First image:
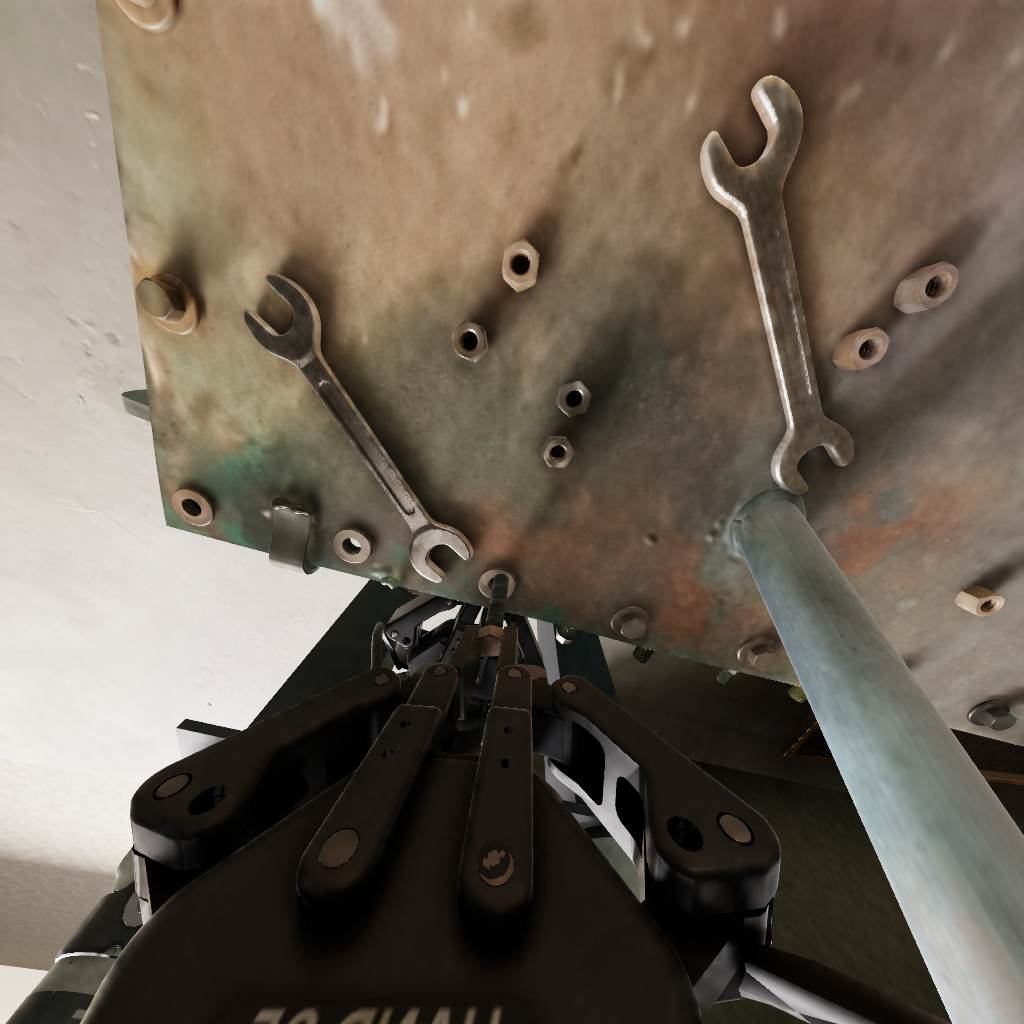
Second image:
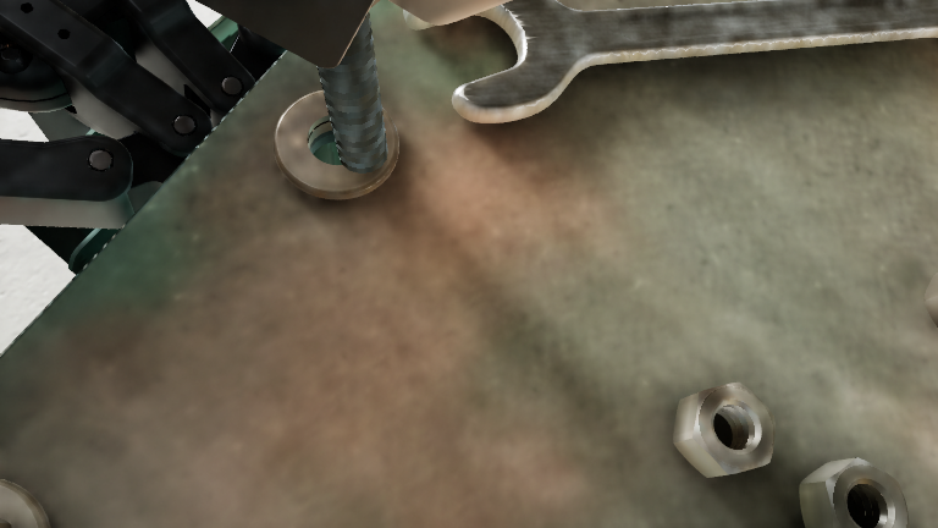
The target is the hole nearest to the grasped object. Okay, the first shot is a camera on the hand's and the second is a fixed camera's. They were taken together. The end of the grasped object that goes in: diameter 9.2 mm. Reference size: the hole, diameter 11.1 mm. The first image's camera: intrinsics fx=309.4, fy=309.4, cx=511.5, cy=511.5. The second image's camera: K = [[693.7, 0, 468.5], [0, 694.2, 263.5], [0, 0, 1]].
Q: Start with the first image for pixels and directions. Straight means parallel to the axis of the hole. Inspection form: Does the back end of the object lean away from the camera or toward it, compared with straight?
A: The back end leans 10° away from the camera.

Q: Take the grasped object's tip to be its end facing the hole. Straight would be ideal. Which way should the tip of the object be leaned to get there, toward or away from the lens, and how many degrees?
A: Away from the lens, 10°

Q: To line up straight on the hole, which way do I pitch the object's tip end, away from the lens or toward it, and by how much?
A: Away from the lens, 10°

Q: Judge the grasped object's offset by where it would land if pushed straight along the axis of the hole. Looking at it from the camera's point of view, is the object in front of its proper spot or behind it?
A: front

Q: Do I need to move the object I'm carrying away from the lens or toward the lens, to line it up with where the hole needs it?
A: I need to move it away from the lens.

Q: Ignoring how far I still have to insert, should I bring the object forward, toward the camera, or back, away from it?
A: I should bring it back.

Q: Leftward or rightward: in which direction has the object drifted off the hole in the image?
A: Rightward
